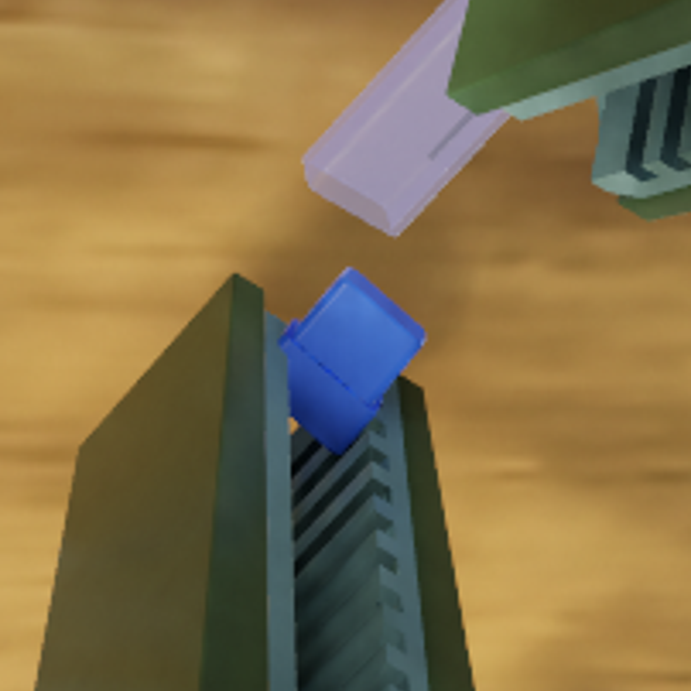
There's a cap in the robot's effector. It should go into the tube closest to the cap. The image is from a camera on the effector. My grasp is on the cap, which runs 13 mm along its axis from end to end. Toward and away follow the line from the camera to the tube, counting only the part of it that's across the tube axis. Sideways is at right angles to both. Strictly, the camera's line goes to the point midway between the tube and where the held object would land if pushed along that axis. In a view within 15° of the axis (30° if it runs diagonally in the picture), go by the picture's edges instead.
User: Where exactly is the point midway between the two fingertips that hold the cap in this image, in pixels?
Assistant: (251, 427)

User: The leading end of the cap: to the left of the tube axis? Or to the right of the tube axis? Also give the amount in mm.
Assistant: 8.7 mm right

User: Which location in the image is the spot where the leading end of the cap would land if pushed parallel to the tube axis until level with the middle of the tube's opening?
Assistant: (410, 278)

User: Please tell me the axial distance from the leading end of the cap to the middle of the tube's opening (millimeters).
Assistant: 3.3

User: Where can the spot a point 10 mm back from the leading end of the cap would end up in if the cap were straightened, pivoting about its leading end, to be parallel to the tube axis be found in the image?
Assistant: (315, 379)

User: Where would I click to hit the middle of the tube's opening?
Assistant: (349, 197)

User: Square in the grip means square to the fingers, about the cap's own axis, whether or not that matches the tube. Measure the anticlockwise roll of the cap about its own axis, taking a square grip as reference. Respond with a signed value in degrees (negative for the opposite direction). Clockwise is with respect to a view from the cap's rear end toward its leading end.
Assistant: 21.1

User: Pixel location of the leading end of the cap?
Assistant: (386, 304)

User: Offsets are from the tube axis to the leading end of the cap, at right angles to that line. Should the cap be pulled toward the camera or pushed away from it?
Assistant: pushed

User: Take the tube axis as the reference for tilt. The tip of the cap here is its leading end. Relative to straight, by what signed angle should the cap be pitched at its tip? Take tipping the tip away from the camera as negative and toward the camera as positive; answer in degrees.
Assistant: +5.2°

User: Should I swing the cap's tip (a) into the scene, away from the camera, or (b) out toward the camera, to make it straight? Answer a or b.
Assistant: b

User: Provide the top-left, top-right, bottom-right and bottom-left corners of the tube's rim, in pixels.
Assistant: (306, 161), (385, 207), (392, 234), (311, 187)

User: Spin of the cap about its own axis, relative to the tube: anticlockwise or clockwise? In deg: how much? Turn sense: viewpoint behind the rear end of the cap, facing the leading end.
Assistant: 28.9° anticlockwise

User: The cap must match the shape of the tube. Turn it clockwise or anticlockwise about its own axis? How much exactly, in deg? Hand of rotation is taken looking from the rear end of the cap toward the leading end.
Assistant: 28.9° clockwise

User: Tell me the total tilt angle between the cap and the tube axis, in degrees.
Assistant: 6.0
